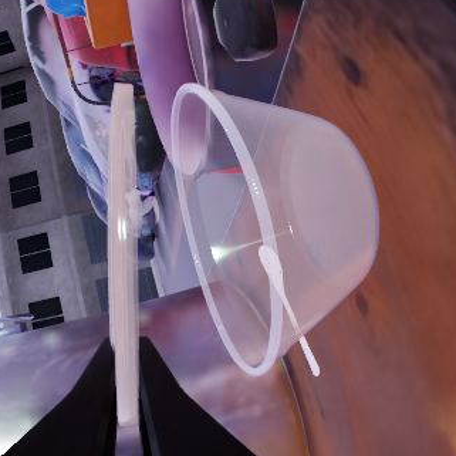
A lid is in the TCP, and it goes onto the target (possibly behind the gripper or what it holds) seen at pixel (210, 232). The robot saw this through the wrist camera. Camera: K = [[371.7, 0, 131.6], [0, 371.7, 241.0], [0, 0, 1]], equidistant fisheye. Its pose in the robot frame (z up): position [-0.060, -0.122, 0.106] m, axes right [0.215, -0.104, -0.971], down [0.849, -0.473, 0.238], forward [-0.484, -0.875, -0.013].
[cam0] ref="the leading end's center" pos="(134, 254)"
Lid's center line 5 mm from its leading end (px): (122, 254)
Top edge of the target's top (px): (172, 97)
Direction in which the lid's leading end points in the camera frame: [1.00, -0.01, 0.01]
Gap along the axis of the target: 38 mm
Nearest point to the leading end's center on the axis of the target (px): (133, 251)
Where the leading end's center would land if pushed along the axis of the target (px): (217, 233)
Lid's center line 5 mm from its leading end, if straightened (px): (123, 257)

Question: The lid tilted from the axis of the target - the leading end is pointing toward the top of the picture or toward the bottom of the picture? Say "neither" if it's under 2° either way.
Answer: Down

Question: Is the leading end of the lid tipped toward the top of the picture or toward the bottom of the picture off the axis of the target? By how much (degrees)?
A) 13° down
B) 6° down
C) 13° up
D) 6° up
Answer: A

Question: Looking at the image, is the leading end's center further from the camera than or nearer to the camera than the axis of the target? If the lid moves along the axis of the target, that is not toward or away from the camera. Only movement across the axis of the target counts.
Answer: Nearer

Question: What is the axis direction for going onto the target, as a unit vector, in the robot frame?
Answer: [0.00, 0.00, -1.00]

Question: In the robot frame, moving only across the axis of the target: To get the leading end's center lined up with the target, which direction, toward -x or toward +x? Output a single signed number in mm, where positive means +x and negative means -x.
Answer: -7

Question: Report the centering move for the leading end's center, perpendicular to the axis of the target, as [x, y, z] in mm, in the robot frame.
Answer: [-7.2, -11.4, 0.0]

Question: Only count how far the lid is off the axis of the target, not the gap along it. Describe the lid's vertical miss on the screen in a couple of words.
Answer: Too far down

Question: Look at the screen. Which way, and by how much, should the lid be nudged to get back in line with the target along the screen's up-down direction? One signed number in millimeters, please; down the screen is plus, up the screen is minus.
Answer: -1 mm
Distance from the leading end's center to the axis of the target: 13 mm
